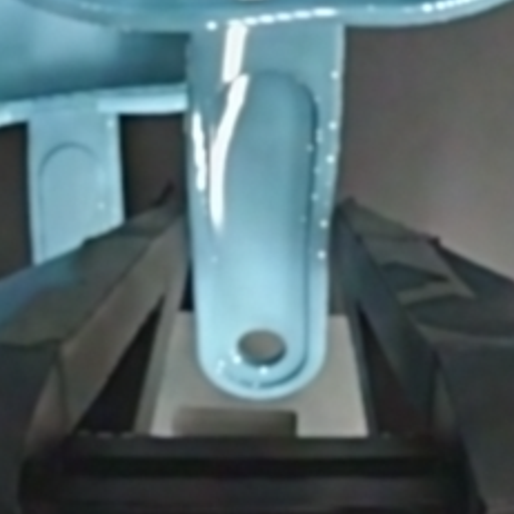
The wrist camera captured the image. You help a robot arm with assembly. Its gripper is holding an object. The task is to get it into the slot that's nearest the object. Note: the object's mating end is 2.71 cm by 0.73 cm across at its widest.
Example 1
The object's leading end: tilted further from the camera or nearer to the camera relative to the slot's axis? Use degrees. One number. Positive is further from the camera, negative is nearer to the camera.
-4
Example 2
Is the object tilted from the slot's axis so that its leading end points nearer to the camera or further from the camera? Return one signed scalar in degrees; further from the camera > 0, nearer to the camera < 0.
-4
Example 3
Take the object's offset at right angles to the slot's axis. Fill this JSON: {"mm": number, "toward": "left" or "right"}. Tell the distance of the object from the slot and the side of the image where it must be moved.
{"mm": 5.5, "toward": "left"}
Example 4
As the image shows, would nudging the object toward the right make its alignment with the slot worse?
Yes
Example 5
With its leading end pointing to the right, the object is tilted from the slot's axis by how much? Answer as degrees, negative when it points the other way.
-1
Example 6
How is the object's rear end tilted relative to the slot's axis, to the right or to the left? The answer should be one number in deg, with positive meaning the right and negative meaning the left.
1
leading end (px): (258, 389)
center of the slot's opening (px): (234, 424)
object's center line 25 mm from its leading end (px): (261, 302)
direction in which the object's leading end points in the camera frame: [-0.04, 0.82, 0.57]
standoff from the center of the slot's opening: 13.5 mm
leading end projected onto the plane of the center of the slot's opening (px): (258, 425)
